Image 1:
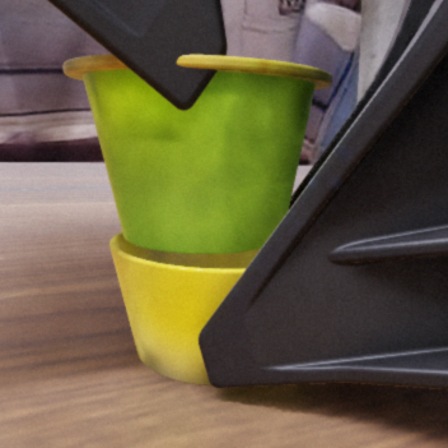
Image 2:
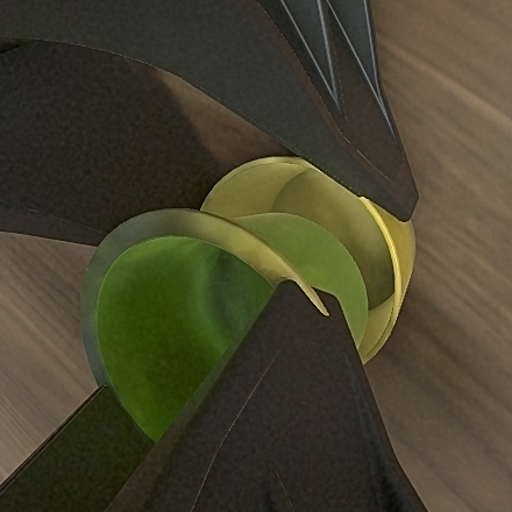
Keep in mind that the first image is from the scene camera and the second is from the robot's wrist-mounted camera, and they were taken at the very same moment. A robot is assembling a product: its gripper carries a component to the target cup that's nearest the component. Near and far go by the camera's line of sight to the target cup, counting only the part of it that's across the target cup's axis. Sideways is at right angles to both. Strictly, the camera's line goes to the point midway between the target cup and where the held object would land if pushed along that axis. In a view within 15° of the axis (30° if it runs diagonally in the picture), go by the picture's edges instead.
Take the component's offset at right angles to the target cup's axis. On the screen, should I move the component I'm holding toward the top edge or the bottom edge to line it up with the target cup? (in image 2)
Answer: top
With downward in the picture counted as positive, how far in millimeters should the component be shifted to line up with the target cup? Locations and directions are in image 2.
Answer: -4.0 mm
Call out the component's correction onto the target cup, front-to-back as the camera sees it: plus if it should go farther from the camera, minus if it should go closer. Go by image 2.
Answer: -3.3 mm
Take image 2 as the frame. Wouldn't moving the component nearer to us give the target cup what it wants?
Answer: Yes
